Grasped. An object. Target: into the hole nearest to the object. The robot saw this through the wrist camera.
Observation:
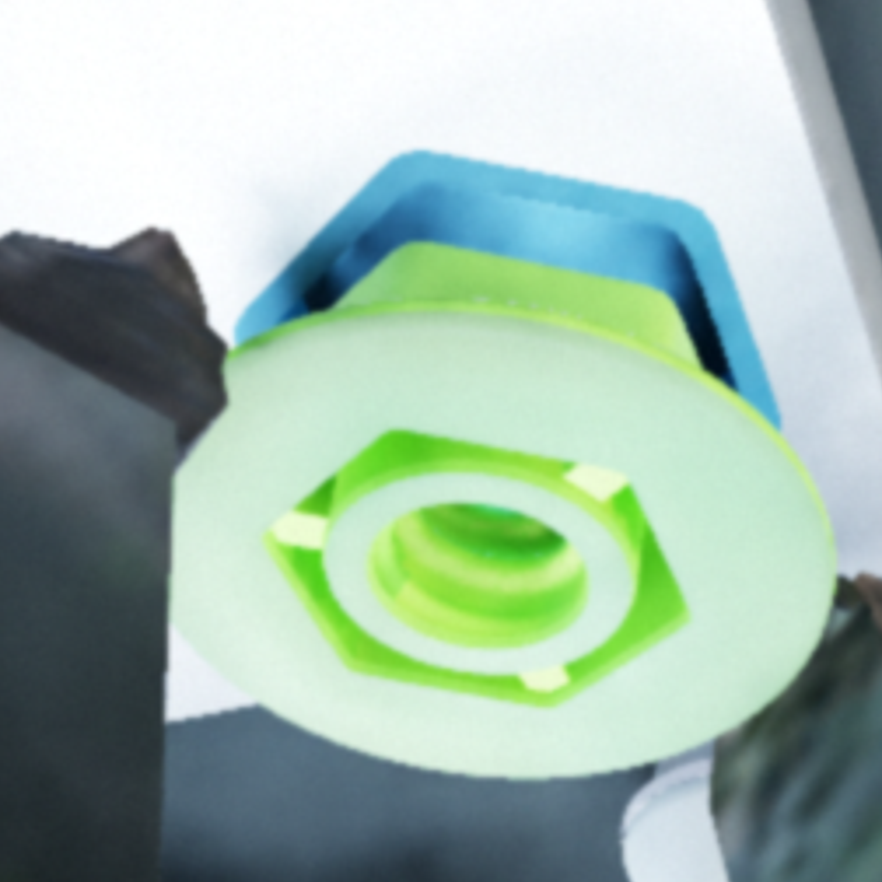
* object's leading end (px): x=503, y=416
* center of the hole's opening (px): x=509, y=382
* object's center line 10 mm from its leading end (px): x=482, y=550
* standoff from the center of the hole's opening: 3 mm
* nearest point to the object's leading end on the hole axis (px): x=504, y=413
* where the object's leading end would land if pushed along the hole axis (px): x=507, y=385
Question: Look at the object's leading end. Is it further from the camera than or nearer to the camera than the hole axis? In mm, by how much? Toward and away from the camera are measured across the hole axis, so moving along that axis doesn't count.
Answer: 0 mm
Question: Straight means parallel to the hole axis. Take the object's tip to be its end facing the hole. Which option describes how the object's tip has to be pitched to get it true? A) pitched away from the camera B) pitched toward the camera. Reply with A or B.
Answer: A
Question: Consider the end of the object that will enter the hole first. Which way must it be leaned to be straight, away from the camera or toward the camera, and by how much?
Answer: Away from the camera, 7°
